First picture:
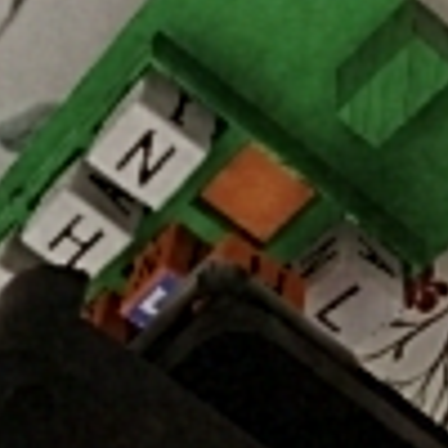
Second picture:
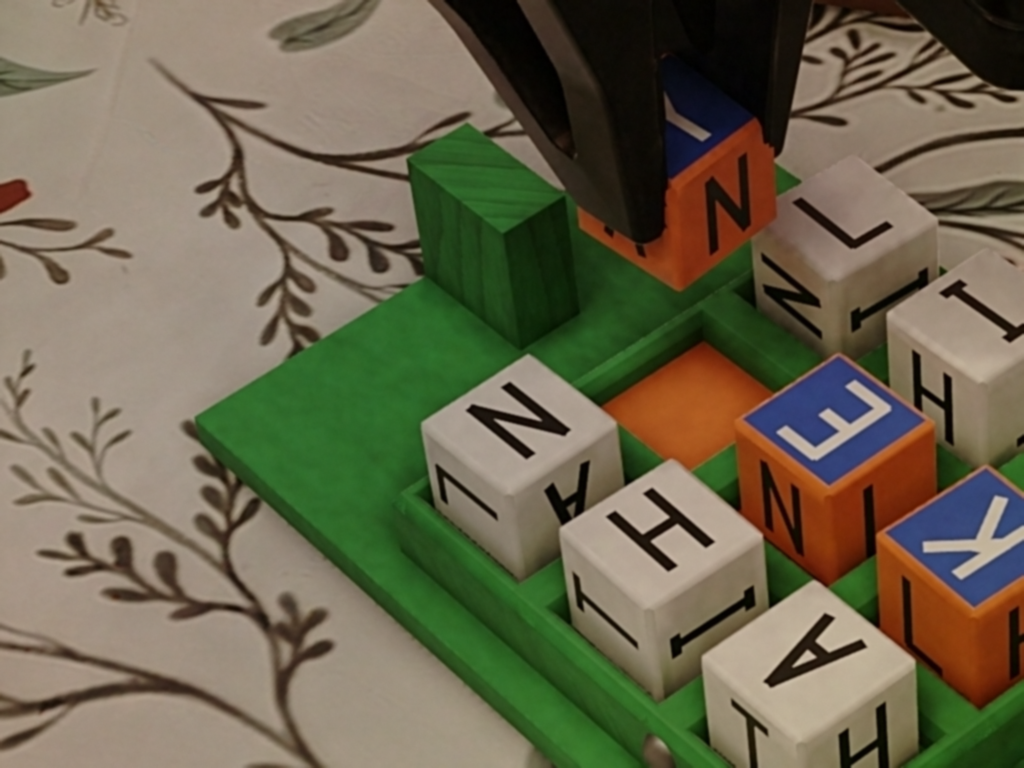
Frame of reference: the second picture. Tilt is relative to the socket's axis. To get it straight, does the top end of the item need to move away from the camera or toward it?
Away
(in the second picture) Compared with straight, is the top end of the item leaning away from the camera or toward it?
Toward
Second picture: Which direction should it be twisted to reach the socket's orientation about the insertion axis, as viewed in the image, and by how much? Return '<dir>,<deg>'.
clockwise,5
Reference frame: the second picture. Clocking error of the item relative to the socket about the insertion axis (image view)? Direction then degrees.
CCW 5 deg
